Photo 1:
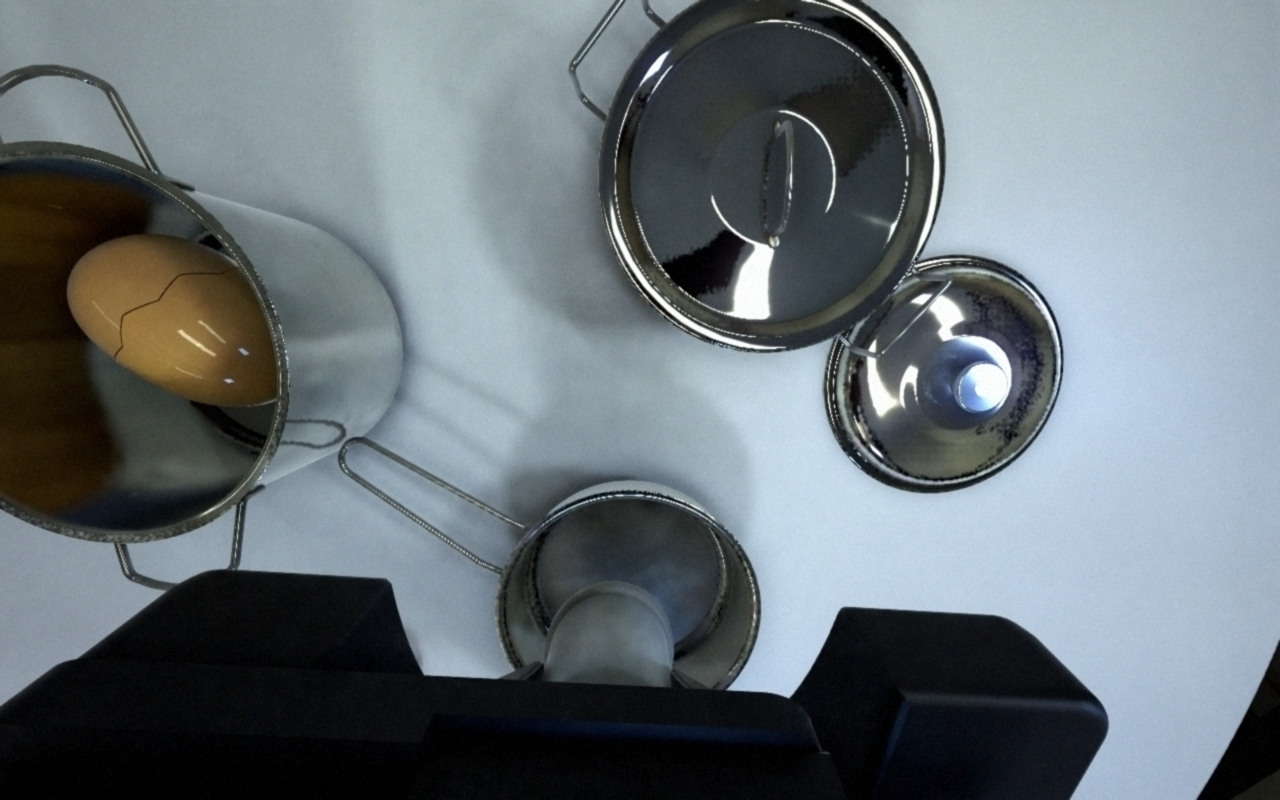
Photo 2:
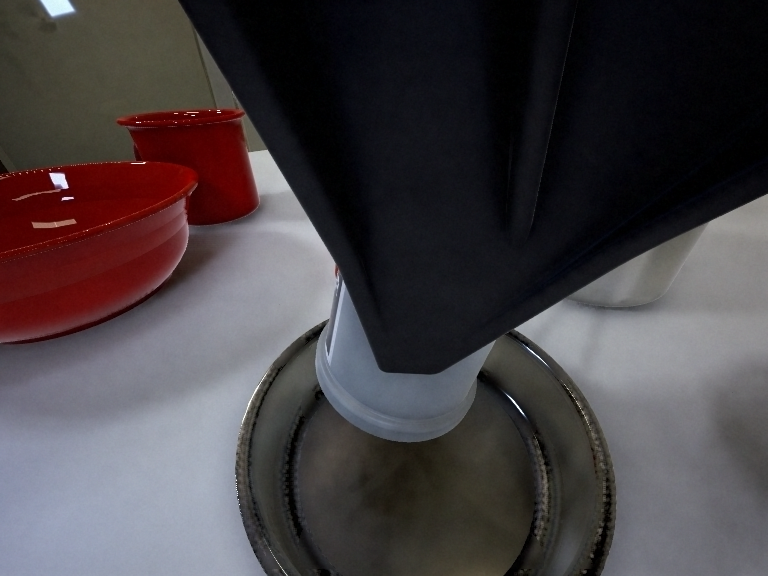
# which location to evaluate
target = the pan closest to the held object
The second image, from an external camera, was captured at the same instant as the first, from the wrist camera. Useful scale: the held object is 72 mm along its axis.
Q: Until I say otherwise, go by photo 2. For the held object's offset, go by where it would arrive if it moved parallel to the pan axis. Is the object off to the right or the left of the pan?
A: It's off to the left.

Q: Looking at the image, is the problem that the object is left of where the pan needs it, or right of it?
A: It's left of it.

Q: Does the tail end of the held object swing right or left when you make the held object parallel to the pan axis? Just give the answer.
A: left

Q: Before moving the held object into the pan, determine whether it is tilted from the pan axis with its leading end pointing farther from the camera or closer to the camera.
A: farther

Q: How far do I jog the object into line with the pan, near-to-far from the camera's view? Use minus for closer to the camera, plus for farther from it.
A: -7.2 mm

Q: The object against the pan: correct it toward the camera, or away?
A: toward the camera
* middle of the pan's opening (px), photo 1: (628, 616)
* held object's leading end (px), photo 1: (609, 645)
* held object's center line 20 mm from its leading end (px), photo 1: (608, 676)
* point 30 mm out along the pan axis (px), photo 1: (628, 679)
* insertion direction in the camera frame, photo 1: [-0.02, -0.18, 0.98]
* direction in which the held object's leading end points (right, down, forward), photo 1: [-0.04, 0.04, 1.00]
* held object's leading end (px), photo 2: (394, 367)
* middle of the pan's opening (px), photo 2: (416, 402)
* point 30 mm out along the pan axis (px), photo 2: (420, 324)
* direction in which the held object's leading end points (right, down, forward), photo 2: [-0.19, 0.78, 0.60]
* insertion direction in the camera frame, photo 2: [0.02, 0.82, 0.57]
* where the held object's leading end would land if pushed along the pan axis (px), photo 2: (394, 380)
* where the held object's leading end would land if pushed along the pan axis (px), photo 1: (610, 633)
